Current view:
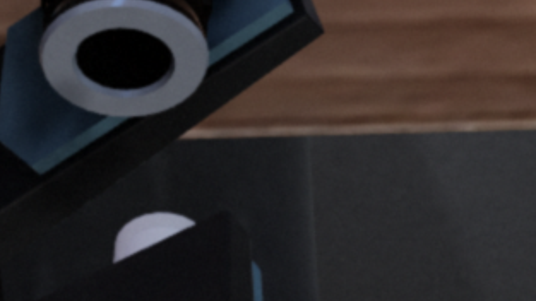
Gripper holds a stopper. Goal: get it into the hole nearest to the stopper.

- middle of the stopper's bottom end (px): (161,246)
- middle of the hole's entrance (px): (123,63)
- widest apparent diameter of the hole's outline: 98 px
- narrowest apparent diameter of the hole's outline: 66 px
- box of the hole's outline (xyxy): [74, 29, 172, 95]
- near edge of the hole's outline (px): (123,29)
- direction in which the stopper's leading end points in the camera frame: [0.05, -0.62, 0.78]
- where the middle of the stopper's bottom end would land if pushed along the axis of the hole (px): (164,97)
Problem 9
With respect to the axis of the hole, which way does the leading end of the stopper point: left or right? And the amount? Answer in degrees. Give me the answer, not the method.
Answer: 0.7° left
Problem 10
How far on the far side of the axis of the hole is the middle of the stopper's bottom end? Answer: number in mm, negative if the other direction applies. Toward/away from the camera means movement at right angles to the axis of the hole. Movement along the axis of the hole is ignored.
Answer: 5.5
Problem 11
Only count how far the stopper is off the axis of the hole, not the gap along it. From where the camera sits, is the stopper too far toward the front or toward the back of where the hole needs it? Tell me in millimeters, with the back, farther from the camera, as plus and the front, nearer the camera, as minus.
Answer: +5.5 mm
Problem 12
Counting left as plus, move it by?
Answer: 4.8 mm
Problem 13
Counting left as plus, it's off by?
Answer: -4.8 mm
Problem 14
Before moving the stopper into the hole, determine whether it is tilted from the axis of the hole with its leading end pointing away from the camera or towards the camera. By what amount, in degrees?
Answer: 9.4° away
